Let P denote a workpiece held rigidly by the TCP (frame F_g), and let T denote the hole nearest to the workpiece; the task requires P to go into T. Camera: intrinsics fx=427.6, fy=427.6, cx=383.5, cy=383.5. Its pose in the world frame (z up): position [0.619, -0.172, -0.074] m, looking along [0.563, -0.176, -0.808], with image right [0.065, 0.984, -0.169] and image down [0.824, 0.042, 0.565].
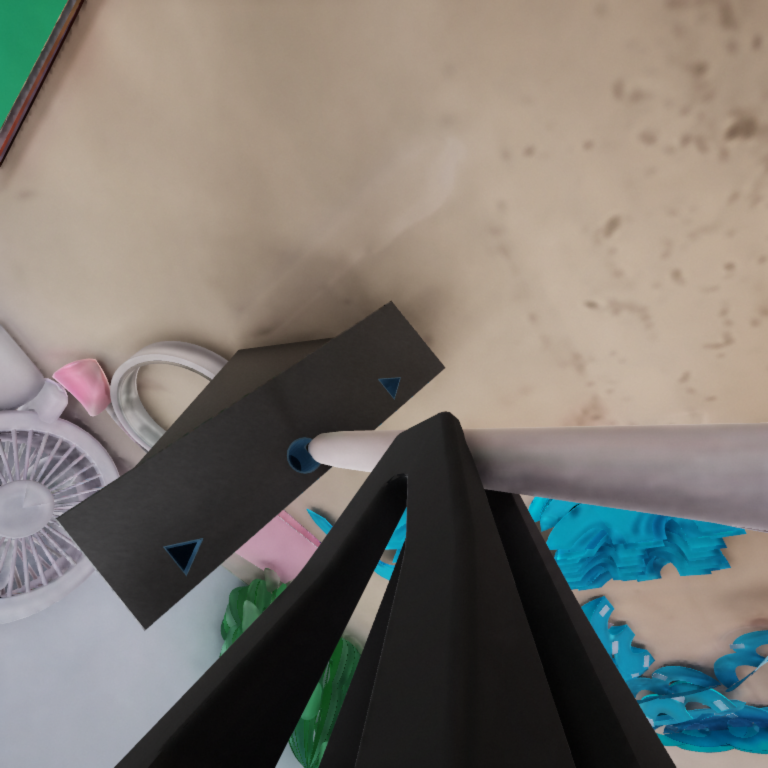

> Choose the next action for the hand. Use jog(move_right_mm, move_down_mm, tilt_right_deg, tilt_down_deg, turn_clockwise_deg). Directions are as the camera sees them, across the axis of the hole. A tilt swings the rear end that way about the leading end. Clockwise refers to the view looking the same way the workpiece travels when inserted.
jog(0.5, 2.5, -7, -13, 0)

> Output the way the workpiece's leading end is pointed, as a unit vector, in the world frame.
[0.53, -0.66, -0.54]

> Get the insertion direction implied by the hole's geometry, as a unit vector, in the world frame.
[0.73, -0.55, -0.42]

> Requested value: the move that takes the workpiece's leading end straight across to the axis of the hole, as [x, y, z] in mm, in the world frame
[1.6, 0.6, 1.9]

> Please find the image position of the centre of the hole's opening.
(305, 455)

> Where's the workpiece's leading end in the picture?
(305, 447)

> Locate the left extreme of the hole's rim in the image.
(288, 453)

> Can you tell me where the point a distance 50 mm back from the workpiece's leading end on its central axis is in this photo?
(377, 451)

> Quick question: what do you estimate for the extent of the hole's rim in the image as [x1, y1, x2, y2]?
[288, 439, 321, 471]

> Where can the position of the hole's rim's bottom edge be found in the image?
(303, 471)

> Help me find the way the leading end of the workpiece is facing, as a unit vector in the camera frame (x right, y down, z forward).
[-0.52, 0.10, 0.85]

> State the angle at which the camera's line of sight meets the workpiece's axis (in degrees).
21°

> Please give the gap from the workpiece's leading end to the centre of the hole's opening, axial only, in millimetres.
1.8 mm

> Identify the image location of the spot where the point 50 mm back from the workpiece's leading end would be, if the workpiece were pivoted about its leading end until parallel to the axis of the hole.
(357, 404)

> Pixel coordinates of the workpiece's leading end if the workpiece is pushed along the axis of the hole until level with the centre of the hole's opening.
(304, 448)

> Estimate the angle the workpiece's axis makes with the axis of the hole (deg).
15°
